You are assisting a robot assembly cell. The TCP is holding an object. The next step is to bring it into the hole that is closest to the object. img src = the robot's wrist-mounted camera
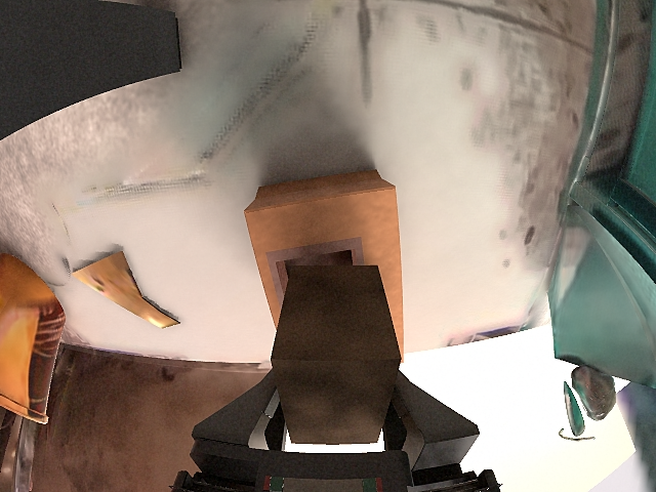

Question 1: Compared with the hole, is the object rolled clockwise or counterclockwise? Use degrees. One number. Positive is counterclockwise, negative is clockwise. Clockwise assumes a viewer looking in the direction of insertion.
-8
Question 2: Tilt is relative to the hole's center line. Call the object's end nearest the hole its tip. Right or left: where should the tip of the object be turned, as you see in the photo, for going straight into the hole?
left
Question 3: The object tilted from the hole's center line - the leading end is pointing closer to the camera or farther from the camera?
closer
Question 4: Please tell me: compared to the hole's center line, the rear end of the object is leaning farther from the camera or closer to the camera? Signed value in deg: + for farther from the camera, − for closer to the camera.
6
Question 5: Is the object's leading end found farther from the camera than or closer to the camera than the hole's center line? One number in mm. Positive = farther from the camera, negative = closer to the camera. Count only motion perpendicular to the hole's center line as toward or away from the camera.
0.8
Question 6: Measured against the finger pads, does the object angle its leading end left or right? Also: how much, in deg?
0 degrees
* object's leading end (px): [334, 317]
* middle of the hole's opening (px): [325, 309]
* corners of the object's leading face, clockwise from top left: [291, 265], [377, 265], [367, 357], [300, 357]
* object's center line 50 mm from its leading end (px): [334, 379]
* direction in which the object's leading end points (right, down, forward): [0.01, -0.45, 0.89]
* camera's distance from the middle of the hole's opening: 19.6 cm
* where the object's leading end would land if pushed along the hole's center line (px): [333, 309]
